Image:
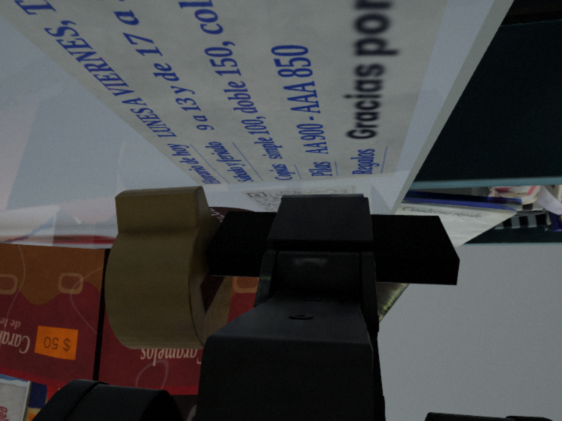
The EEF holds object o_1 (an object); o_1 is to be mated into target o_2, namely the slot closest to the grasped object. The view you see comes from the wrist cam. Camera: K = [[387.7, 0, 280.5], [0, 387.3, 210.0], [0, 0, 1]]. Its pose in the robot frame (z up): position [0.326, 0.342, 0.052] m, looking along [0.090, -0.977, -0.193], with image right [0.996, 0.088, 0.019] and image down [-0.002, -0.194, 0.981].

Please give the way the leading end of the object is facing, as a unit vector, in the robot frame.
[-0.97, -0.25, -0.06]

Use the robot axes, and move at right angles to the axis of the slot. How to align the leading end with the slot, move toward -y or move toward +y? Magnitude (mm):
0 mm

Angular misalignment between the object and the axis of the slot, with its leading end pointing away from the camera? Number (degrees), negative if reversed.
+1

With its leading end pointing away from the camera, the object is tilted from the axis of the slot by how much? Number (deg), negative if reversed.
+1

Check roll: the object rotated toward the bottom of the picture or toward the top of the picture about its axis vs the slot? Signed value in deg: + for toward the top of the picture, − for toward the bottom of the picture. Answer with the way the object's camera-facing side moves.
-11

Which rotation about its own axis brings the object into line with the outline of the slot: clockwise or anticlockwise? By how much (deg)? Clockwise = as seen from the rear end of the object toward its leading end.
Clockwise, 11°

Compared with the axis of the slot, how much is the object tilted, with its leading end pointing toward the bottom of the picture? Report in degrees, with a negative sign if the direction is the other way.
-3

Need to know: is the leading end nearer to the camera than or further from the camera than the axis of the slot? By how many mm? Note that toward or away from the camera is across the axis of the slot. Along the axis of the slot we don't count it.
Further, 1 mm

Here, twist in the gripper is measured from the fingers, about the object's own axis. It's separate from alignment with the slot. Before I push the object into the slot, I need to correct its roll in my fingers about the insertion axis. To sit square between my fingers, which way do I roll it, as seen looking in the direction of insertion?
Clockwise

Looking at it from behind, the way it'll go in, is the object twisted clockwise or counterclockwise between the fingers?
counterclockwise

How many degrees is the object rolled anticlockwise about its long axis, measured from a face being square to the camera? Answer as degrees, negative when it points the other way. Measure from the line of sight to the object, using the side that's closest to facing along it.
+35

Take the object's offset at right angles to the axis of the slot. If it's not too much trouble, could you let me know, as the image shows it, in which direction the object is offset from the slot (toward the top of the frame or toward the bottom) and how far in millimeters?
Toward the top of the frame, 17 mm

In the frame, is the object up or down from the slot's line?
It's up from the line in the frame.
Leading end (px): (218, 241)
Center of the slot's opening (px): (214, 279)
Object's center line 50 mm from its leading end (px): (330, 244)
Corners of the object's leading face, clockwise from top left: (226, 211), (230, 232), (209, 275), (204, 252)
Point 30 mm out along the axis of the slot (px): (281, 278)
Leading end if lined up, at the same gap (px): (218, 279)
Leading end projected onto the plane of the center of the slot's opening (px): (215, 241)
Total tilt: 4°
